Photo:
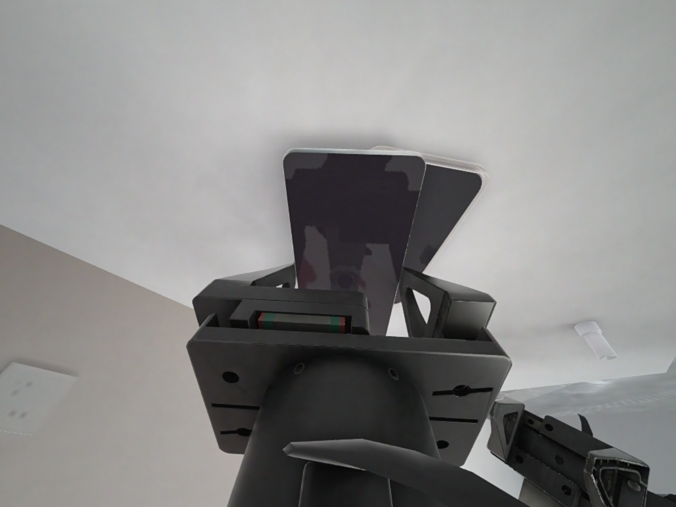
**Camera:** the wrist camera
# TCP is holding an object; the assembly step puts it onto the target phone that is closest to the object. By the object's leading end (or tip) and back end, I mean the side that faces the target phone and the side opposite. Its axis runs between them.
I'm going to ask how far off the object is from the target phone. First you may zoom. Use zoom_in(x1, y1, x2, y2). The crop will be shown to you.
zoom_in(190, 10, 550, 370)
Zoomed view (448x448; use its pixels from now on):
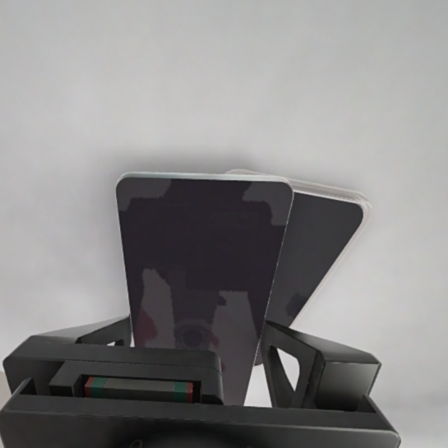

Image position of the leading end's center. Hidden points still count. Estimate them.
(196, 322)

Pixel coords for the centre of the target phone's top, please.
(249, 301)

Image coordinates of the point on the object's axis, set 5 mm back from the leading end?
(196, 327)

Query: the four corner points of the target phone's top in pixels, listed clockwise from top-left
(224, 177), (375, 205), (262, 368), (176, 357)

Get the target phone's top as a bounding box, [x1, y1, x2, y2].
[176, 177, 375, 368]

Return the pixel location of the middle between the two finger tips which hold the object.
(195, 327)

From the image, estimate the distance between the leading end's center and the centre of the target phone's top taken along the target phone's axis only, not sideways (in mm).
18 mm

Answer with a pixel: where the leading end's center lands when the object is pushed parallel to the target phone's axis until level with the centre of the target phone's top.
(196, 300)

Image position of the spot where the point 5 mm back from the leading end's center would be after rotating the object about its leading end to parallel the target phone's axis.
(196, 328)

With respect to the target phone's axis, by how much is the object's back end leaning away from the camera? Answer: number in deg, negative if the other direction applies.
-10

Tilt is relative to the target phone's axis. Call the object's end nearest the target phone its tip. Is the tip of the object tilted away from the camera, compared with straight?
Yes

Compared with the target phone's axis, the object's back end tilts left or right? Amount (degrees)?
Right, 1°

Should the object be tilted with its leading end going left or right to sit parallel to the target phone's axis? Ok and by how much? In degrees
Right, 1°

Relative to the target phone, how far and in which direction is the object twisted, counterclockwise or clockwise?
It's twisted 9° counterclockwise.
